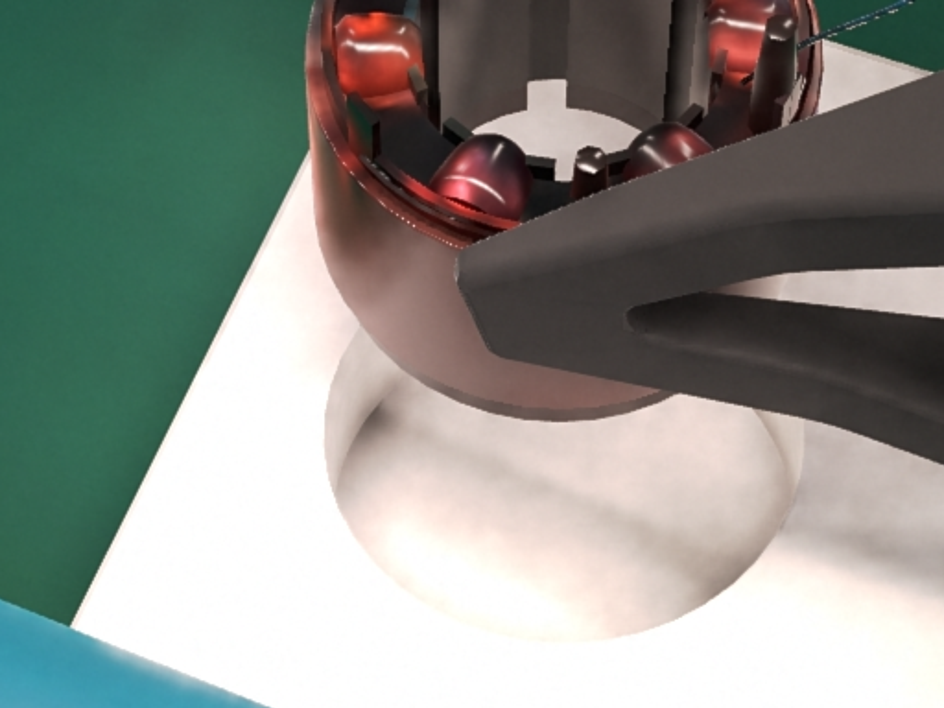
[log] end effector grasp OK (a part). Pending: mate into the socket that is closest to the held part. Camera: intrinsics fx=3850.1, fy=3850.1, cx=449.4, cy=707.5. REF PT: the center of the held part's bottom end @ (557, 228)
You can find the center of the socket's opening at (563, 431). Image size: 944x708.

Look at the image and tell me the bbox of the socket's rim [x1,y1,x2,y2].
[325, 231, 803, 642]

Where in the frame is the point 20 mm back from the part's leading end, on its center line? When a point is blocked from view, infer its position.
(561, 111)

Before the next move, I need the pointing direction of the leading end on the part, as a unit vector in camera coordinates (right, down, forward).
[0.00, 0.45, 0.89]

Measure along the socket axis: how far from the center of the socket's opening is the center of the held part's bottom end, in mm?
18.1 mm

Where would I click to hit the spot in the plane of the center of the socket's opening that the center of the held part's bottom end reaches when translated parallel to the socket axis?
(556, 324)

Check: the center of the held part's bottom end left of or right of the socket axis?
left

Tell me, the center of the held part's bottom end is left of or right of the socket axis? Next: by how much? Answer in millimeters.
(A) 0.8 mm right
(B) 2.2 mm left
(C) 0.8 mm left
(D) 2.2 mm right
C

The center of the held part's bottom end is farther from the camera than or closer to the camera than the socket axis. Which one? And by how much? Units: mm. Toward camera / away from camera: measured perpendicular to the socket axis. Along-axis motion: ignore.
13.2 mm farther

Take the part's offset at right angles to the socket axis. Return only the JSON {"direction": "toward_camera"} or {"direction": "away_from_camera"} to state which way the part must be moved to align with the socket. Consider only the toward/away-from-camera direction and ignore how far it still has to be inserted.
{"direction": "toward_camera"}

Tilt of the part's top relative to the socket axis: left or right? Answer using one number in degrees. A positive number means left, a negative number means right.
-1.1
